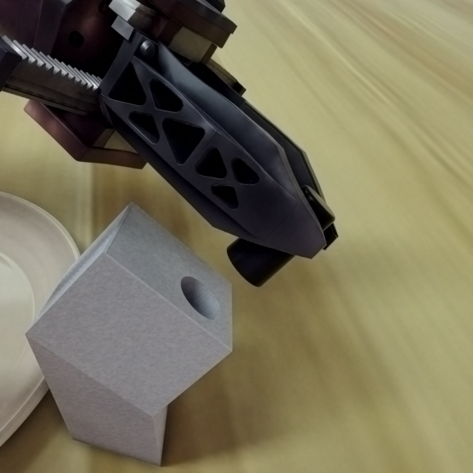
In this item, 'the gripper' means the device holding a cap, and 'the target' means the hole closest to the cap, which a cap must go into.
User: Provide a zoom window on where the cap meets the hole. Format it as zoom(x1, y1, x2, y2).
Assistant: zoom(120, 150, 350, 380)
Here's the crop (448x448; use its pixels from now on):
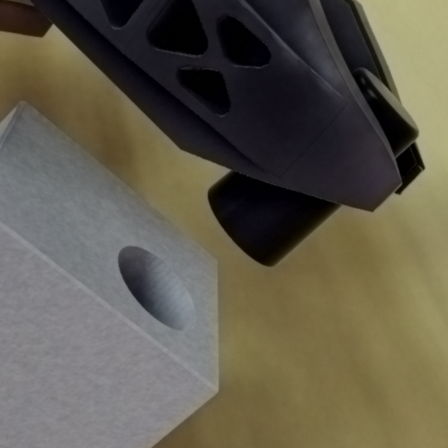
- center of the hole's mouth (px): (158, 287)
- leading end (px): (242, 226)
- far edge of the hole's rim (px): (174, 272)
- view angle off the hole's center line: 64°
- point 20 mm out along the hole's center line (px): (243, 210)
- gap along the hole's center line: 18 mm
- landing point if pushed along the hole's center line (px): (164, 296)
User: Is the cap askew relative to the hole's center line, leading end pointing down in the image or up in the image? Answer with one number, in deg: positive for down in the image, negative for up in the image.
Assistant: -1
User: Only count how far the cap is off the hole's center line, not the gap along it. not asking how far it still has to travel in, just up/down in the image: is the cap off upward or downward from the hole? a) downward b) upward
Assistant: a
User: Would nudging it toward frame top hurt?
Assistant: No
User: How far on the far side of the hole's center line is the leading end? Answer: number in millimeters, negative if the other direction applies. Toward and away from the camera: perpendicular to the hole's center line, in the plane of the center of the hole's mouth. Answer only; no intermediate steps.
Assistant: -1
